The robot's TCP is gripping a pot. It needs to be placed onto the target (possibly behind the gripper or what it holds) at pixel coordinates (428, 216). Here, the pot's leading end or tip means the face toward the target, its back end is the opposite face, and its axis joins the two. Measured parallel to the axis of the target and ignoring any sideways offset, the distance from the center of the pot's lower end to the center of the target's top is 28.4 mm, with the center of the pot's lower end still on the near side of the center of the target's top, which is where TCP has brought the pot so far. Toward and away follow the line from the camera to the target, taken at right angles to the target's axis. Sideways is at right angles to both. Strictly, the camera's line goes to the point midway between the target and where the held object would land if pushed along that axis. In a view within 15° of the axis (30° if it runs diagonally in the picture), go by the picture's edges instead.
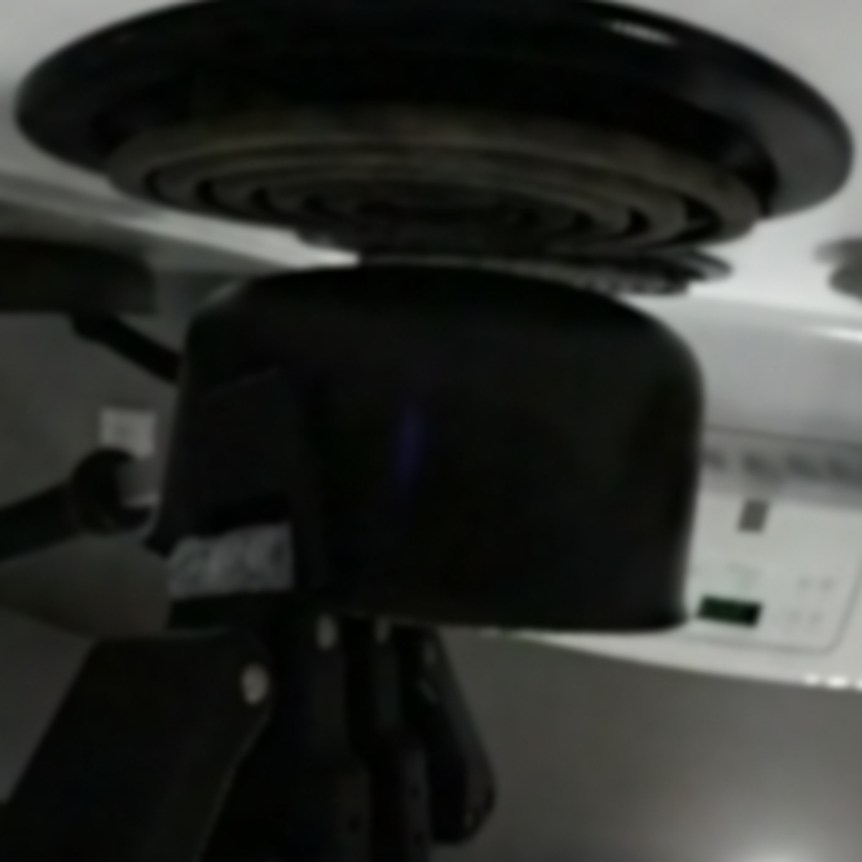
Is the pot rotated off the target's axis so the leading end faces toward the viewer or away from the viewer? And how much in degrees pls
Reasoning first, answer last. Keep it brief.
If it were straight, the pot would be seen about 91° from end-on
It's seen about 77° from end-on
Its back end leans 91 - 77 = 14° toward the viewer, so its leading end points away from the viewer
Answer: Away, 14°
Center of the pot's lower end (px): [447, 334]
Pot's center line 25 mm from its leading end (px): [438, 429]
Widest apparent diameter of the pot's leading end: 466 px
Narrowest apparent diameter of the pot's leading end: 118 px
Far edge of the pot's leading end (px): [441, 375]
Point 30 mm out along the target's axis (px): [420, 340]
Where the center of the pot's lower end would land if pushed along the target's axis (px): [454, 226]
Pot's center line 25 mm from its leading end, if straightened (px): [438, 429]
